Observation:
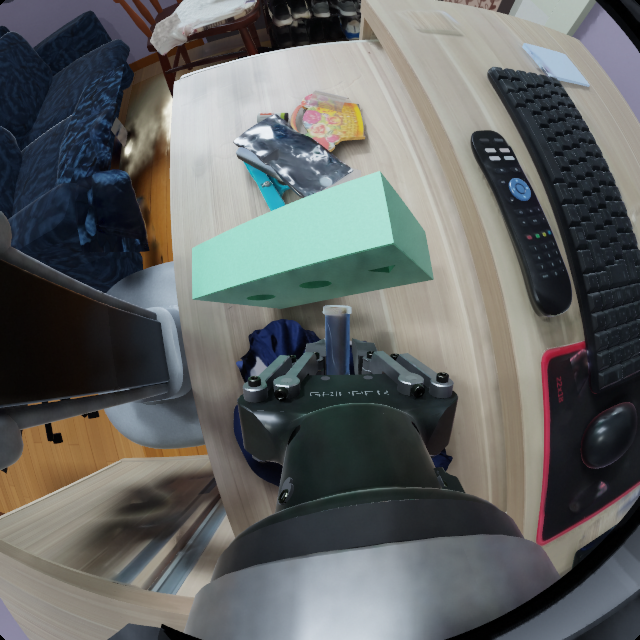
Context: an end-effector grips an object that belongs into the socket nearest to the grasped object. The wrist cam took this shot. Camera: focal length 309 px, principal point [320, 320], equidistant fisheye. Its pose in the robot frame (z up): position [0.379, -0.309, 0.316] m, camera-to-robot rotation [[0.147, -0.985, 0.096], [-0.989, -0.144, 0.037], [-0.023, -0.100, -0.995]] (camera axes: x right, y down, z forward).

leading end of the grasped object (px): [337, 306]
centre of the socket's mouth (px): [315, 284]
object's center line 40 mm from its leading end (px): [335, 360]
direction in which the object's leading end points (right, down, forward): [0.01, -0.99, -0.11]
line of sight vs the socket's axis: 78 deg
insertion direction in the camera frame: [-0.10, -0.99, 0.10]
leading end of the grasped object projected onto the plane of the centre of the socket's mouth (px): [334, 284]
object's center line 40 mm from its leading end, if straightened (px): [342, 361]
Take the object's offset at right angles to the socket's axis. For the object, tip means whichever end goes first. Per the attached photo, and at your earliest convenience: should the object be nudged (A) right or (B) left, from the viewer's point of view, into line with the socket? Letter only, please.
B
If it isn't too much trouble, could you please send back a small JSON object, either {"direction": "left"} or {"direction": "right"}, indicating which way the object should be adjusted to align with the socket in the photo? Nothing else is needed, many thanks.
{"direction": "left"}
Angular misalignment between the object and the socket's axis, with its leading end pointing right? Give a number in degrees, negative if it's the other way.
+7
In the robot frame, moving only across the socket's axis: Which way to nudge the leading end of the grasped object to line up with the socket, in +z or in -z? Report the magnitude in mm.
Can't tell exactly from this view: somewhere between 1 mm -z and 13 mm +z. I'd look again from closer, or from another side.
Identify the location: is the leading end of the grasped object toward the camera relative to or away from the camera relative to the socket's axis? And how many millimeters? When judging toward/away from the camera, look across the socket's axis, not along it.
Unclear from this view: probably between 1 mm toward and 13 mm away. I'd look again from closer, or from another side.
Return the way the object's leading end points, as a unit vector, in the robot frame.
[0.97, 0.13, 0.21]
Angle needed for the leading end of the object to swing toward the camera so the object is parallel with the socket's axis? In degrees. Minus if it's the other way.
-12
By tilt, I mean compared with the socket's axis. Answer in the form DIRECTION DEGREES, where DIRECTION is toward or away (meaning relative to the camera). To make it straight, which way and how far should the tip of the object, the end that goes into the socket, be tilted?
away 12
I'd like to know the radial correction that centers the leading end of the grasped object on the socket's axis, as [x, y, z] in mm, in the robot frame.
[-3.4, 13.5, 4.3]
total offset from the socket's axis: 15 mm
